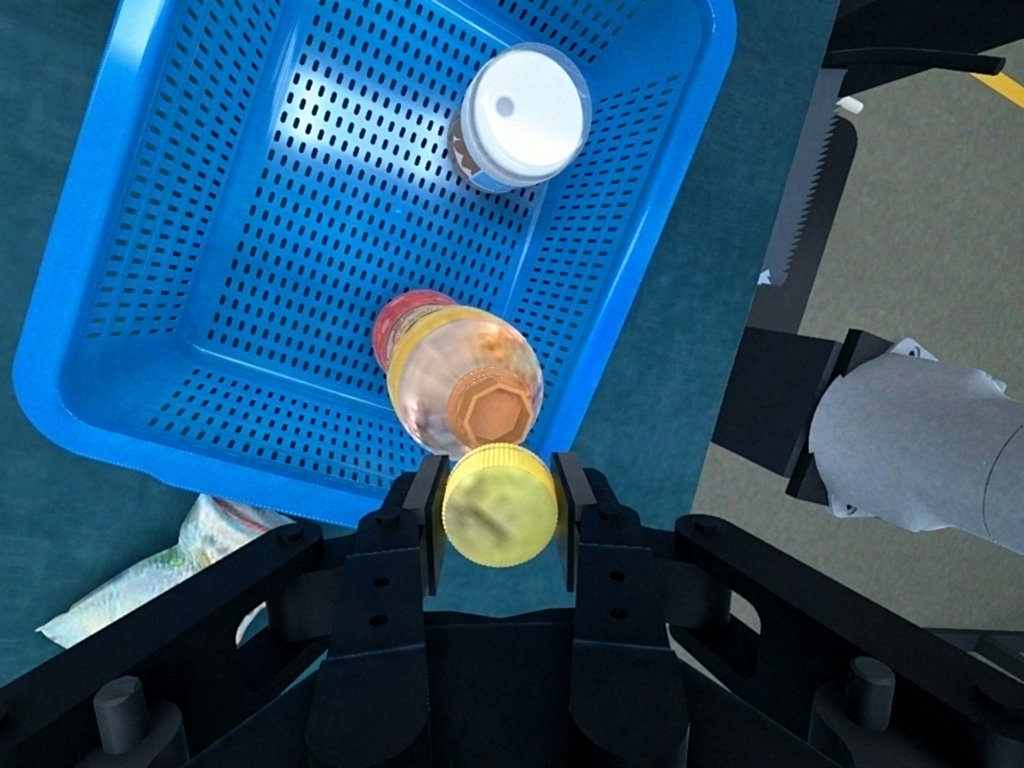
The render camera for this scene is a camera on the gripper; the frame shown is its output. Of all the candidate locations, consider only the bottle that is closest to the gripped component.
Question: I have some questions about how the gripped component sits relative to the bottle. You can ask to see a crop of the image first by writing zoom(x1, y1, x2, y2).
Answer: zoom(320, 270, 610, 560)
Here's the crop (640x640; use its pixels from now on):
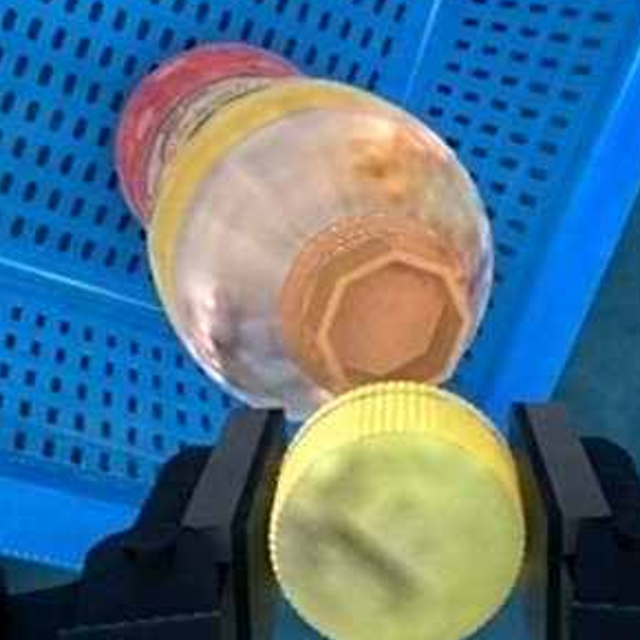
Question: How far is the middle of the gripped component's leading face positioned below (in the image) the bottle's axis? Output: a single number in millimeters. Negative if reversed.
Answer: 10.7
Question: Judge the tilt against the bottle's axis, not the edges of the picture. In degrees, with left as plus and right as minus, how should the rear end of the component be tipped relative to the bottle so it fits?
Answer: -15°
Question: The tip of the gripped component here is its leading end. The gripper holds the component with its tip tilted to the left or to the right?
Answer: The tip is tilted to the right.
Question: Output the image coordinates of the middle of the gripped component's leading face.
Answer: (398, 494)
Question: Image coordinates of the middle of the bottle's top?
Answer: (395, 329)
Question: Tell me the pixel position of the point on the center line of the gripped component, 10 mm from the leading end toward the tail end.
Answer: (399, 531)
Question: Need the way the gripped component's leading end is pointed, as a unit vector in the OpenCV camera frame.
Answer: [-0.03, -0.23, 0.97]
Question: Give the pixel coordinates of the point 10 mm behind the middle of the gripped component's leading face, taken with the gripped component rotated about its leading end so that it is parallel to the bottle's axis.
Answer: (421, 529)
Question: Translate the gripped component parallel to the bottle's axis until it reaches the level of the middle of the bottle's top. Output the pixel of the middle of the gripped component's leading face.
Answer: (334, 400)
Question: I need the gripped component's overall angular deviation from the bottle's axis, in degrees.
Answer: 15 degrees
